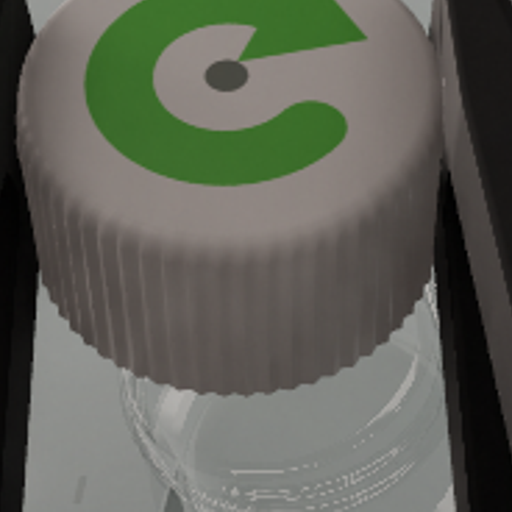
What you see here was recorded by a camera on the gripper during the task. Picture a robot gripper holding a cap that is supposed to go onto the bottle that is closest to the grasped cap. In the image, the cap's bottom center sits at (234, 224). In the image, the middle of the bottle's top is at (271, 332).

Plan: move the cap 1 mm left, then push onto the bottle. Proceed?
No. Tilt the cap's top 12.7 degrees left and 5.0 degrees away from the camera, pivoting on its bottom. Then make that move, and slide it straight on.
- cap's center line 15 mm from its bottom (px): (228, 94)
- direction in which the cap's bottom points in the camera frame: [0.08, 0.69, 0.72]
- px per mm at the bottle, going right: 11.9
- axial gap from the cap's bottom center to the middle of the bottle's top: 14 mm
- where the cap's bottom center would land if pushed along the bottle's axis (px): (278, 327)
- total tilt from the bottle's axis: 13.6 degrees
